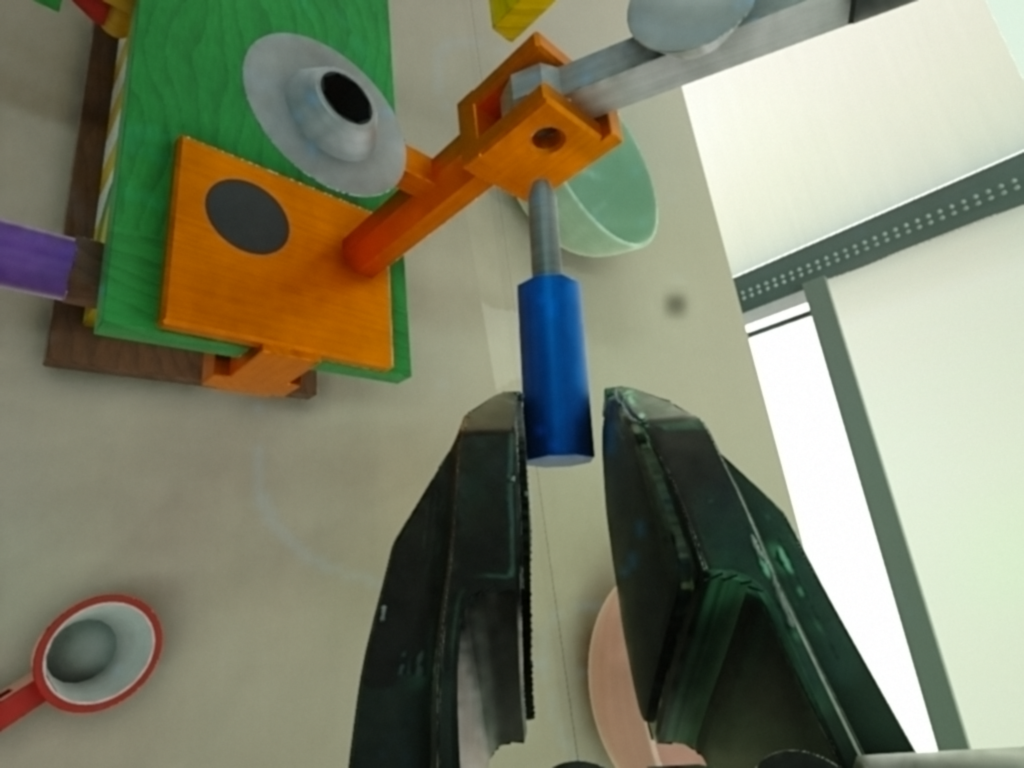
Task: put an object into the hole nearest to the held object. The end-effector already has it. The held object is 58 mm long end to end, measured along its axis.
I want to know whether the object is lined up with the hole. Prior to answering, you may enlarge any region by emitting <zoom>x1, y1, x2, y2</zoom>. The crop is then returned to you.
<zoom>430, 80, 670, 320</zoom>
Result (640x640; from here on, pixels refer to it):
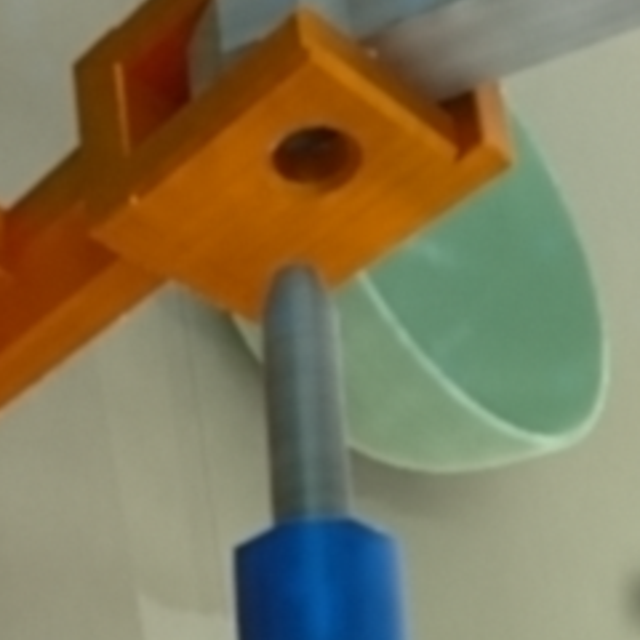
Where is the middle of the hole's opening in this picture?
(312, 161)
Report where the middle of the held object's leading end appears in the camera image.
(295, 275)
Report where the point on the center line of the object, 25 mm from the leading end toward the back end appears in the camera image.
(314, 564)
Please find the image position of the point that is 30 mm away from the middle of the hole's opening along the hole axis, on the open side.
(358, 490)
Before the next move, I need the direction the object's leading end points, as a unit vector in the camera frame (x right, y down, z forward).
[-0.04, -0.95, 0.31]
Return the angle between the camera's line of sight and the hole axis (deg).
50 degrees
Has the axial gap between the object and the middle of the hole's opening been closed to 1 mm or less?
No
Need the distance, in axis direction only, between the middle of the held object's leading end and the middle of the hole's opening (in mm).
12 mm
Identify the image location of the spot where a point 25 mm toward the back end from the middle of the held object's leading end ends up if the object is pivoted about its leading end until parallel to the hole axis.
(334, 564)
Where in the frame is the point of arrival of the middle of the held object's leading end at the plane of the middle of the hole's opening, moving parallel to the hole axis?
(279, 153)
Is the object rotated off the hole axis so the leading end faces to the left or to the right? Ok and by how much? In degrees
Right, 3 degrees
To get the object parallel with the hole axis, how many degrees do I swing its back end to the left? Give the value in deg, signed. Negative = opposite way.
-3
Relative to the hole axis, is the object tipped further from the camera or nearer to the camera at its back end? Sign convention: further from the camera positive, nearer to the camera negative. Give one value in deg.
-1
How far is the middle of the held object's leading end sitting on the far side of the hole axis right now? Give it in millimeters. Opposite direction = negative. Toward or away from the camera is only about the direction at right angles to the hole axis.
-2
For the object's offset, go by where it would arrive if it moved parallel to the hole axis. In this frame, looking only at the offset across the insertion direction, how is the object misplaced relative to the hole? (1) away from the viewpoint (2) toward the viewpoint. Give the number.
2
